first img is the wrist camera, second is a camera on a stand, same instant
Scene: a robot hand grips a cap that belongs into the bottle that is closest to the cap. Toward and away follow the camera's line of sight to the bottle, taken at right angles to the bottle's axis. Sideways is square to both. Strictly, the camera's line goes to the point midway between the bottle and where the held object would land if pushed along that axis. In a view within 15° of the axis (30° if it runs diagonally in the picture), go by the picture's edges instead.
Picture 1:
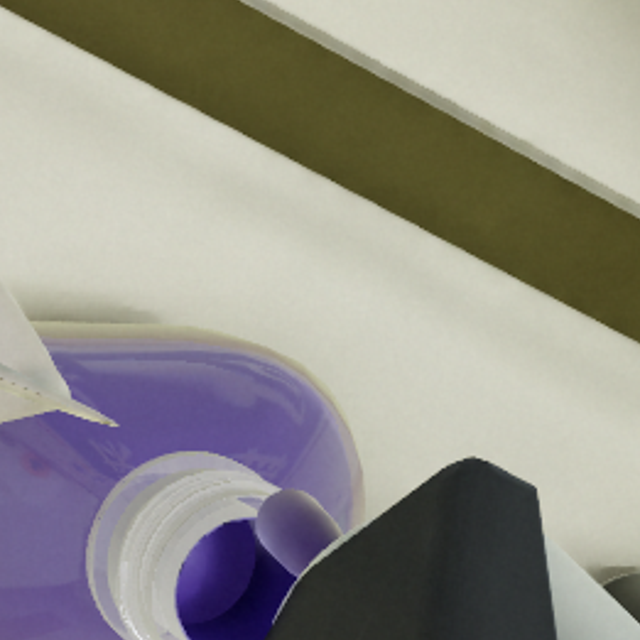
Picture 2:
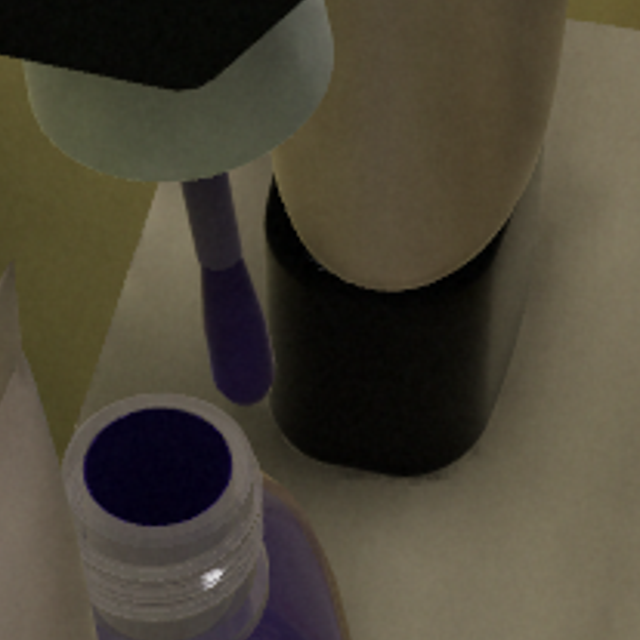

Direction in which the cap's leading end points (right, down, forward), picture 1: [-0.25, -0.20, 0.95]

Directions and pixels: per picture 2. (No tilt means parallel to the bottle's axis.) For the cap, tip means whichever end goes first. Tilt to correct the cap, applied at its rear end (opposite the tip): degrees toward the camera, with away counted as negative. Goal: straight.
2°

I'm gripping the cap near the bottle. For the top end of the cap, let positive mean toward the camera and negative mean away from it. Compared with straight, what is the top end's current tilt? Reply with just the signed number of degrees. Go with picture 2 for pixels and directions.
-2
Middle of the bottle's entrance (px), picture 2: (157, 465)

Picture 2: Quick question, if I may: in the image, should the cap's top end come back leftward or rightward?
It should come back 7° rightward.

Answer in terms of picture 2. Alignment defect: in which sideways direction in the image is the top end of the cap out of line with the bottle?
Left
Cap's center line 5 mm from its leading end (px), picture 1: (304, 539)
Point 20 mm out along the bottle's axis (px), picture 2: (147, 257)

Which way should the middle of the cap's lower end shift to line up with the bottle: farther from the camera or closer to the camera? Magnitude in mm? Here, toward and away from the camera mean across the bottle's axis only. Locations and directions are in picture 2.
Closer, 1 mm

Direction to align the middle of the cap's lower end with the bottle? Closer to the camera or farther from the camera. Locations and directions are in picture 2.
Closer
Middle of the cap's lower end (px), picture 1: (282, 515)

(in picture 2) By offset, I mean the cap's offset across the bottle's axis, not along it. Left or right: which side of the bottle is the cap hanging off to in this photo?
right
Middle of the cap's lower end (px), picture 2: (247, 387)
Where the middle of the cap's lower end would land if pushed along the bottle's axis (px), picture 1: (250, 498)
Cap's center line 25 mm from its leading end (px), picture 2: (189, 106)
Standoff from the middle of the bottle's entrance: 6 mm
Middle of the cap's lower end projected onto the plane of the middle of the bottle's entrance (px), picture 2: (248, 446)
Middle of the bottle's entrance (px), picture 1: (249, 593)
